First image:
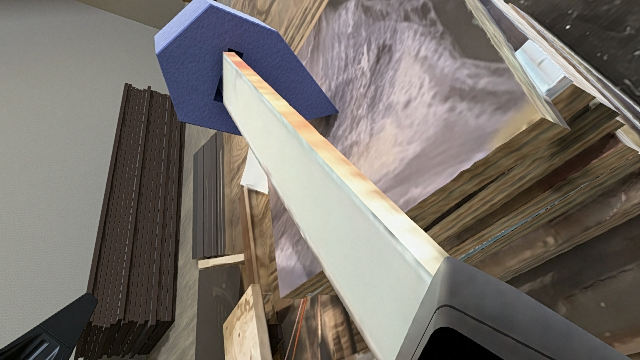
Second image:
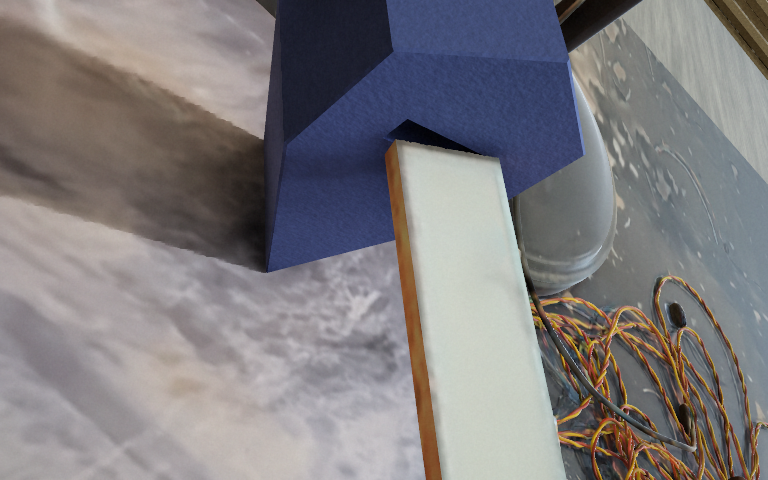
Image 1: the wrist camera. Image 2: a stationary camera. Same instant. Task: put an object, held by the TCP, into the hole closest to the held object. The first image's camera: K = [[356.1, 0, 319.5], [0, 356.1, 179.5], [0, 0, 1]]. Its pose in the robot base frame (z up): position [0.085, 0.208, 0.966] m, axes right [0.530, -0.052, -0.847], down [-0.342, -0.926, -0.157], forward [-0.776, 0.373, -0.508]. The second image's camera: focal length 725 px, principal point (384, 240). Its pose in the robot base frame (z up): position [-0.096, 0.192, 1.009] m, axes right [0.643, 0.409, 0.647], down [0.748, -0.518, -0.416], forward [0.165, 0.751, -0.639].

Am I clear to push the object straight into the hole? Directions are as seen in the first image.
No. Turn the object 16° clockwise, as seen from its rear end. Then push it straight in.
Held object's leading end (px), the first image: (228, 78)
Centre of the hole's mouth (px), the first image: (228, 77)
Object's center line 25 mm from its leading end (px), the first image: (238, 91)
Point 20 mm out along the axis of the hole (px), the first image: (235, 87)
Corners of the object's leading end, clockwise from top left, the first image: (222, 51), (234, 52), (233, 102), (222, 102)
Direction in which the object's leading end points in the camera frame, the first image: [-0.40, -0.48, 0.78]
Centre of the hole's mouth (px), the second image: (442, 150)
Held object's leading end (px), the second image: (442, 155)
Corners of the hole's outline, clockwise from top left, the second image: (382, 137), (407, 118), (497, 162), (472, 177)
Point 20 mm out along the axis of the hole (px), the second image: (453, 223)
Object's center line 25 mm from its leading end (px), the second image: (458, 250)
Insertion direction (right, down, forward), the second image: [-0.09, -0.87, 0.48]
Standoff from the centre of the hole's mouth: 1.6 mm
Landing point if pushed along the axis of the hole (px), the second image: (441, 149)
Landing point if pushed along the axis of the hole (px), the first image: (227, 77)
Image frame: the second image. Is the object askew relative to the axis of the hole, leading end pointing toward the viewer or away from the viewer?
Toward
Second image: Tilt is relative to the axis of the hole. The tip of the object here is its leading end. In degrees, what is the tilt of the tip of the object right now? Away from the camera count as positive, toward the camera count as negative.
-2°
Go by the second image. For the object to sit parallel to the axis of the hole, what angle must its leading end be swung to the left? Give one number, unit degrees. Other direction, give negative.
0
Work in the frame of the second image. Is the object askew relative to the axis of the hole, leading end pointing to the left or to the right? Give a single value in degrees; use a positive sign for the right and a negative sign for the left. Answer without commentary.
0
